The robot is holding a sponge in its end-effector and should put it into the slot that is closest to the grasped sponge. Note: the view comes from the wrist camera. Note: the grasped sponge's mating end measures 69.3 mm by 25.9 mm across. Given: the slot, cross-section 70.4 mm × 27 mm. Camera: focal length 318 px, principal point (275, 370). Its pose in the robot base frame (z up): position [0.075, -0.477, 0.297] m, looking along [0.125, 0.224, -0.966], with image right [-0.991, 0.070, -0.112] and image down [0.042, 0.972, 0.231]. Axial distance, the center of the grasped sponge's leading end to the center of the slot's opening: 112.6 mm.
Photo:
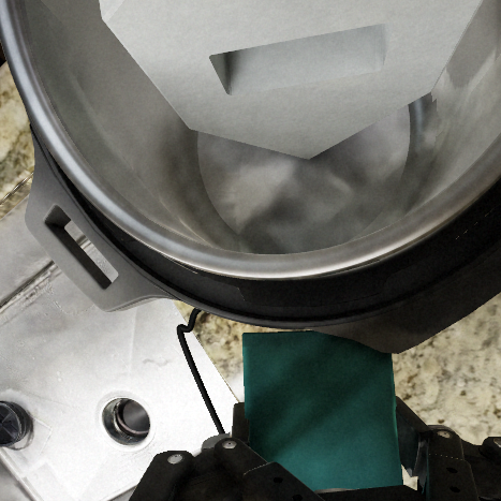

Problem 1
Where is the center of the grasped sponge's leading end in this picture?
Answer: (312, 334)

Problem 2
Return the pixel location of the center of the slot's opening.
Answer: (300, 63)

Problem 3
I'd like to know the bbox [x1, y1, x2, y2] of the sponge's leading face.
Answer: [241, 325, 390, 341]

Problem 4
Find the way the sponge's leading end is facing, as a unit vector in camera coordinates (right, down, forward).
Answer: [-0.05, -0.99, 0.08]

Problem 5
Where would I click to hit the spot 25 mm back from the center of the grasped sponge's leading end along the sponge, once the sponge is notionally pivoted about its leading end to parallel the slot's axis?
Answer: (314, 382)

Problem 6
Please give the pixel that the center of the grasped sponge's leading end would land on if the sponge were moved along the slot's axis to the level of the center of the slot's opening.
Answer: (300, 64)

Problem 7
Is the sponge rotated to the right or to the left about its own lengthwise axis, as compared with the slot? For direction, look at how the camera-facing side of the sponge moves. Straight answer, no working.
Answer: Right

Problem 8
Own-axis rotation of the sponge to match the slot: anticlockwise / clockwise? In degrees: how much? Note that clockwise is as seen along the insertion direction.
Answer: 11° anticlockwise

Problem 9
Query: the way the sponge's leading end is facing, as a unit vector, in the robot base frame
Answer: [0.02, -0.95, -0.31]

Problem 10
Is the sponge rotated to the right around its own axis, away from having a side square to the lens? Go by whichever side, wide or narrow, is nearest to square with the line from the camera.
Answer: Yes

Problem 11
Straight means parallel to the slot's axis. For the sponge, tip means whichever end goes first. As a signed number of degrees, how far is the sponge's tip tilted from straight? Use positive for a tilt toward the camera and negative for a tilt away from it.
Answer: -18°

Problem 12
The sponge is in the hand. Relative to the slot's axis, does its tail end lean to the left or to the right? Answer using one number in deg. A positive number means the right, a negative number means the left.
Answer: 1

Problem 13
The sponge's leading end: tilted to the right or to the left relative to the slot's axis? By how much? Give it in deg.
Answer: 1° left

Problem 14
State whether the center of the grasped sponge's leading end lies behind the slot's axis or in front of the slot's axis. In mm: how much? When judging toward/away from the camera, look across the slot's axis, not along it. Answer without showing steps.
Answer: 0.4 mm behind

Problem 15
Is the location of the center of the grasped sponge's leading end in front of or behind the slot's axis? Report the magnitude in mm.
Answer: 0.4 mm behind

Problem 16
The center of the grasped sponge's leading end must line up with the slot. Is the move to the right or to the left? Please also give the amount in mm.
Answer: 0.1 mm left

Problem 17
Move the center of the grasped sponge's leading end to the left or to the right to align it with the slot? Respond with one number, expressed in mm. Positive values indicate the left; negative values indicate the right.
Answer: 0.1
